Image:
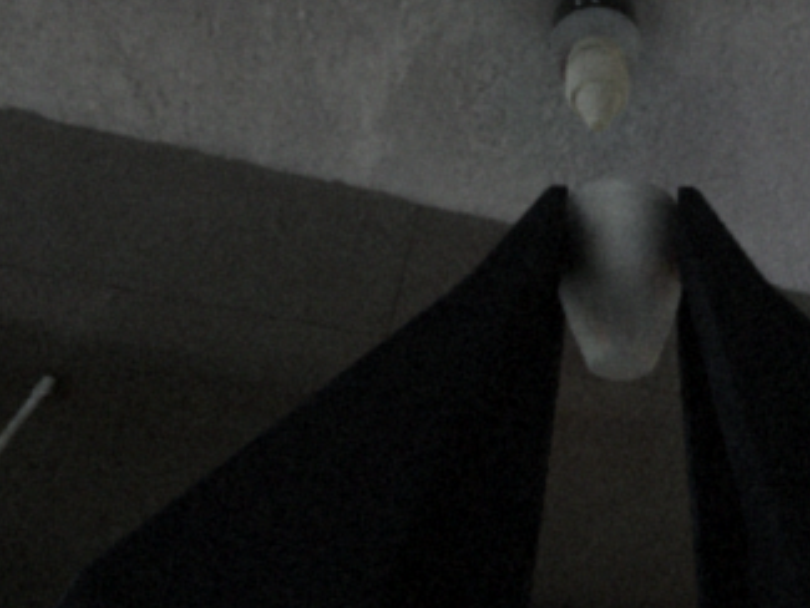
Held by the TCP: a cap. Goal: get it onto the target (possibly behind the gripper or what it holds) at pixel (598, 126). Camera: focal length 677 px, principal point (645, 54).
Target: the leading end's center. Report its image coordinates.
(619, 212)

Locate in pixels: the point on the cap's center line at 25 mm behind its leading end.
(621, 364)

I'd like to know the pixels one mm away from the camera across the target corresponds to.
4.1

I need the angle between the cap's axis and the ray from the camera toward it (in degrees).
56.1°

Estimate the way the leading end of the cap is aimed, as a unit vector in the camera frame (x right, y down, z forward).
[-0.04, -0.68, 0.73]

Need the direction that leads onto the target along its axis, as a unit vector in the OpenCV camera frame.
[-0.05, -0.50, 0.86]

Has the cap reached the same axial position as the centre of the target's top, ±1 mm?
No

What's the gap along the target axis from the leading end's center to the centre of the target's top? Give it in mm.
24.8 mm

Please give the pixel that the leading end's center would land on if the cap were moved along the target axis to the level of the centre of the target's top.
(617, 124)

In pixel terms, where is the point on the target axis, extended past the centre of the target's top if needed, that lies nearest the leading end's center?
(597, 214)

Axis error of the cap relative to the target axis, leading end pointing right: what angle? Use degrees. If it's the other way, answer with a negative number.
0.4

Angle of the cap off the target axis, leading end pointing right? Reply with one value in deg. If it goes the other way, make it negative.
0.4

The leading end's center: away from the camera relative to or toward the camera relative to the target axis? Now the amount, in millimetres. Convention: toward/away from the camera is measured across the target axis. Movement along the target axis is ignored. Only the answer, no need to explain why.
Toward, 0.4 mm

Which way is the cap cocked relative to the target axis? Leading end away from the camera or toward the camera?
Toward

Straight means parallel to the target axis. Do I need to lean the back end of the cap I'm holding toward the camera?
Yes.
